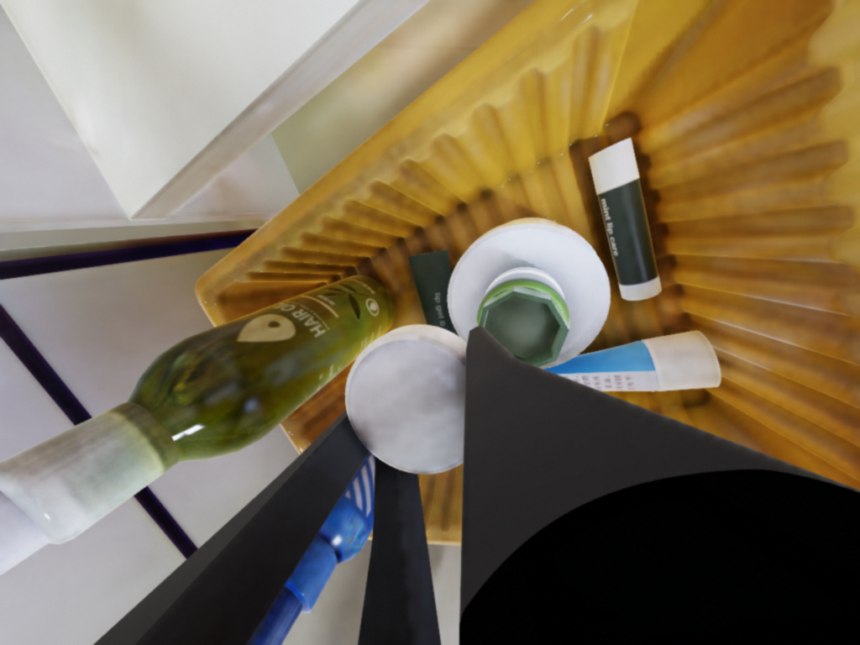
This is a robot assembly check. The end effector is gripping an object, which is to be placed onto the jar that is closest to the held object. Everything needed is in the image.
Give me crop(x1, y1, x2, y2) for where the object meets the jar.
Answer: crop(290, 170, 630, 510)
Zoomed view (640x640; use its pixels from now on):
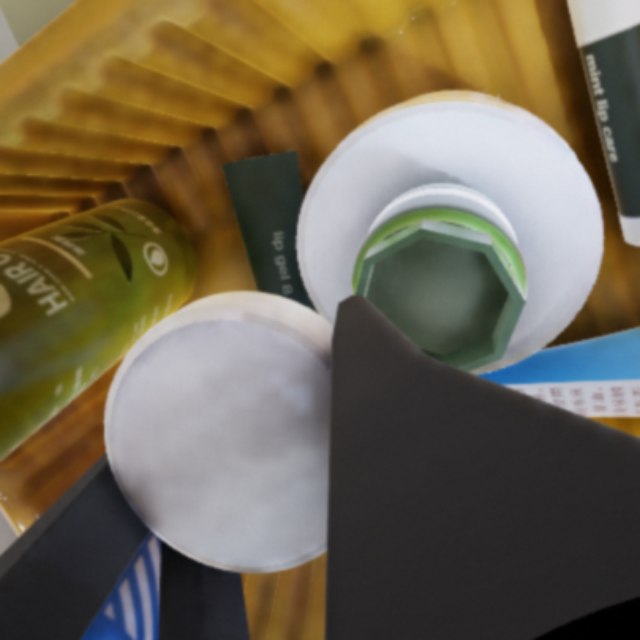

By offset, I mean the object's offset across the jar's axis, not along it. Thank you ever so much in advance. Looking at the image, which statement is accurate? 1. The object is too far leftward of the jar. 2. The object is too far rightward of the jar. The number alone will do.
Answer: 1

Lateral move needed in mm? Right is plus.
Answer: 18.0 mm

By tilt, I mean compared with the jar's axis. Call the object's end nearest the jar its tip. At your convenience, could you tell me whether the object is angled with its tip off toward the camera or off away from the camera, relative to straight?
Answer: Away

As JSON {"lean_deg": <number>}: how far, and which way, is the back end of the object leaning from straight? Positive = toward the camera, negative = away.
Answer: {"lean_deg": 15.0}

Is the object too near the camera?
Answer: No

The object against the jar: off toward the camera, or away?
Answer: away

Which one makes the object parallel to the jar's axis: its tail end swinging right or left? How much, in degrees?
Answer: Left, 3.1°

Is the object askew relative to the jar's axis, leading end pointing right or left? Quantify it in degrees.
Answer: Left, 3.1°

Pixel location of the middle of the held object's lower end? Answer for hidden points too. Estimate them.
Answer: [250, 413]

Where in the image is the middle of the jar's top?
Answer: [433, 309]

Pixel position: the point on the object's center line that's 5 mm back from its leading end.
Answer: [240, 429]

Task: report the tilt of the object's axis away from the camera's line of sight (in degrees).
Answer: 26.2°

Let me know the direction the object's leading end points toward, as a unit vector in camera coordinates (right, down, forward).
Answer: [0.22, -0.15, 0.97]

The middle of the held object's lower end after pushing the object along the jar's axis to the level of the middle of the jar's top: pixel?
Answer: [309, 320]

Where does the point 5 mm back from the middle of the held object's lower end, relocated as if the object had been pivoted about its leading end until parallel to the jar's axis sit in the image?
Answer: [235, 437]

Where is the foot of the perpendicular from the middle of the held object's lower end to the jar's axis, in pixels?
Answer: [418, 411]
